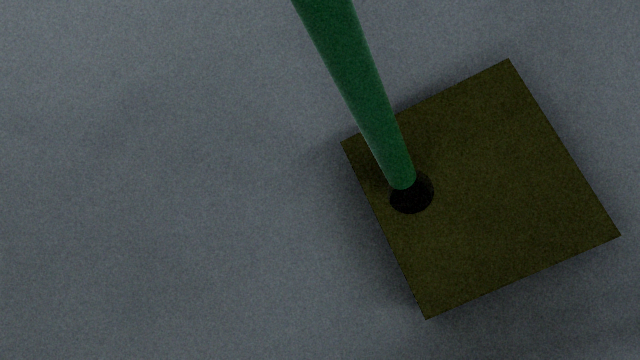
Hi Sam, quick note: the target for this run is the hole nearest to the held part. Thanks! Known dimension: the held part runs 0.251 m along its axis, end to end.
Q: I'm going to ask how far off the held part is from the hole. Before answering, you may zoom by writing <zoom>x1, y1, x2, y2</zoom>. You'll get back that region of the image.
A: <zoom>340, 110, 460, 230</zoom>
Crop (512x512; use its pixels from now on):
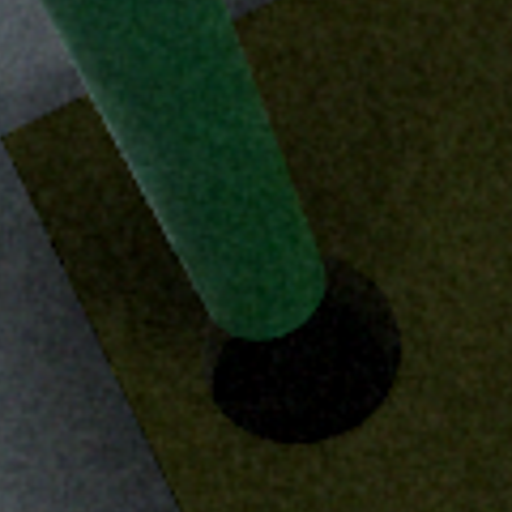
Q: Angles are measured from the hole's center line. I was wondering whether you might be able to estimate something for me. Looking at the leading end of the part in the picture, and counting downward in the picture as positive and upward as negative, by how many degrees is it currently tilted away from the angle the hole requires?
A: +13°
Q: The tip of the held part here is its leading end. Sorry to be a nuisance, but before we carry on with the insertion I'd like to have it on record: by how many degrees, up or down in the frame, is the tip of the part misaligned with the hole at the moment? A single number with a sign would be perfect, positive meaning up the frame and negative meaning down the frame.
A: -13°
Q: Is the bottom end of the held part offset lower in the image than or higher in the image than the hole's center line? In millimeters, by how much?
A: Higher, 3 mm
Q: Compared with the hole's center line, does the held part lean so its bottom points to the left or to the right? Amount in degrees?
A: Right, 8 degrees
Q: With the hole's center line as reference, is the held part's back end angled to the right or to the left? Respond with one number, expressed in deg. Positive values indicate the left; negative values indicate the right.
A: 8
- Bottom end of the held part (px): [264, 285]
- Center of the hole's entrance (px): [299, 348]
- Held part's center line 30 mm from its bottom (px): [164, 49]
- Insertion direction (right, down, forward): [0.21, 0.18, 0.96]
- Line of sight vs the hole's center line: 9 degrees
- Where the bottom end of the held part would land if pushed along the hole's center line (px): [265, 298]
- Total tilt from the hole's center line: 15 degrees
